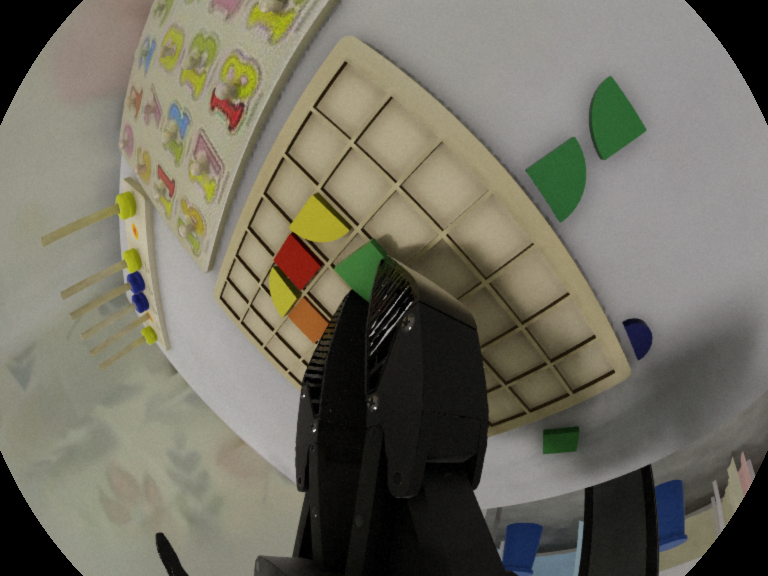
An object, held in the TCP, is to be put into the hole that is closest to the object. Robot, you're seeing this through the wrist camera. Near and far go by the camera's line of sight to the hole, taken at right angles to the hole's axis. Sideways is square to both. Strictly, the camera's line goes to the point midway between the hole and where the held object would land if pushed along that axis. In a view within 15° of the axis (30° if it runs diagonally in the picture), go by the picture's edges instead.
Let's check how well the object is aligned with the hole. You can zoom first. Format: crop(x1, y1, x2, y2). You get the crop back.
crop(320, 190, 480, 350)
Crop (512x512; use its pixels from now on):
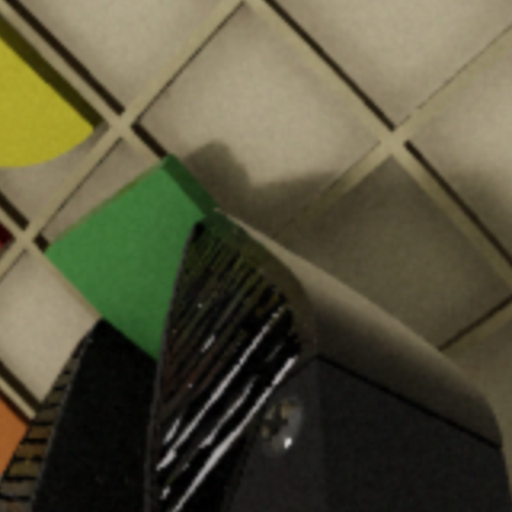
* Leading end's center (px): x=166, y=259
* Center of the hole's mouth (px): x=131, y=251
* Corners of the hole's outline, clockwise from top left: x=120, y=134, x=246, y=264, x=142, y=356, x=30, y=240
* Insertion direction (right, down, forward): [0.39, -0.45, 0.80]
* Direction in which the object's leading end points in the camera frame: [0.25, -0.59, 0.77]
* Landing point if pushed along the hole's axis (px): x=181, y=244

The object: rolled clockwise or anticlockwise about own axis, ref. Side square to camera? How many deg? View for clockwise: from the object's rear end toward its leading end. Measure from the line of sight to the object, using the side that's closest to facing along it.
Clockwise, 25 degrees

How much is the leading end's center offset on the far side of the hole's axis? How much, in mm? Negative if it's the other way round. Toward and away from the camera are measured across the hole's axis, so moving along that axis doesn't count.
-8.2

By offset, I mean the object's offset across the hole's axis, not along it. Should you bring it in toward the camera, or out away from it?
Out away from it

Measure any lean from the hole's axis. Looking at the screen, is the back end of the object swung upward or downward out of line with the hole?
downward

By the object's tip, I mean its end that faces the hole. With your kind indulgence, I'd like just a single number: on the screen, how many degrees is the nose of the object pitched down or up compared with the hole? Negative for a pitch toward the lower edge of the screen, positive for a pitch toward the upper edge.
+11°

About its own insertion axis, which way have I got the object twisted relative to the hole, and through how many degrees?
Clockwise, through 10 degrees.

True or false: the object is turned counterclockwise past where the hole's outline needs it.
False

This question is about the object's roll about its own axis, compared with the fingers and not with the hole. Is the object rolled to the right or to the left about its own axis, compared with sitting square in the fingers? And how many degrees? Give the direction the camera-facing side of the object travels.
Right, 10 degrees
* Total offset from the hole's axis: 9.4 mm
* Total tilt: 11 degrees
